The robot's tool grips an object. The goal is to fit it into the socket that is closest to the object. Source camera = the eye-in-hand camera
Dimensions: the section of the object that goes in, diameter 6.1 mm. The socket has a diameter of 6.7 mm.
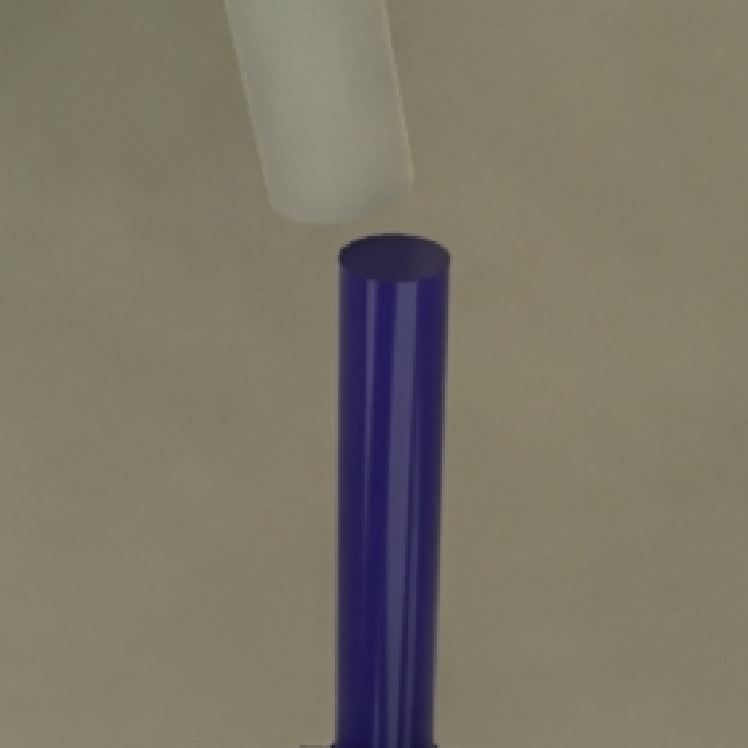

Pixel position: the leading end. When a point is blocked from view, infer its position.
[394, 257]

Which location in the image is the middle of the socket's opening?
[342, 186]

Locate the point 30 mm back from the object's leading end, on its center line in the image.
[385, 688]

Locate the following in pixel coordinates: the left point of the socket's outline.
[282, 198]

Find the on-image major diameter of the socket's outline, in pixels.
121 px

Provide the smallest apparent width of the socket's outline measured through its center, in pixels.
56 px

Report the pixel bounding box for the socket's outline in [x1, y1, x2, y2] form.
[282, 157, 401, 217]

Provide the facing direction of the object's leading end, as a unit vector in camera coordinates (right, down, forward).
[0.03, -0.86, -0.50]

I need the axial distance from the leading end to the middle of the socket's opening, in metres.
0.0012 m

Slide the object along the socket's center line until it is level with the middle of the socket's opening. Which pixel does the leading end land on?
[391, 237]

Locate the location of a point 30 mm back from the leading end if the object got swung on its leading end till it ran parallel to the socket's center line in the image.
[467, 654]

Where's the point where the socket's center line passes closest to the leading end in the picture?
[346, 205]

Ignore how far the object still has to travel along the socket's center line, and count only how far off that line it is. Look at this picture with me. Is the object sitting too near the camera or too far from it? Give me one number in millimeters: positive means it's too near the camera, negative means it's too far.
+6.7 mm

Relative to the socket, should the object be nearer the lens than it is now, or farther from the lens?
Farther

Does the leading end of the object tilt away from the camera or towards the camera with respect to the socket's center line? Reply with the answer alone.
Away

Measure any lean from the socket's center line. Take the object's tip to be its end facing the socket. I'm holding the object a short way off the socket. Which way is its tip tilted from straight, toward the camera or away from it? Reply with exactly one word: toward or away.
away

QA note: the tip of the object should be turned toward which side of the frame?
Left
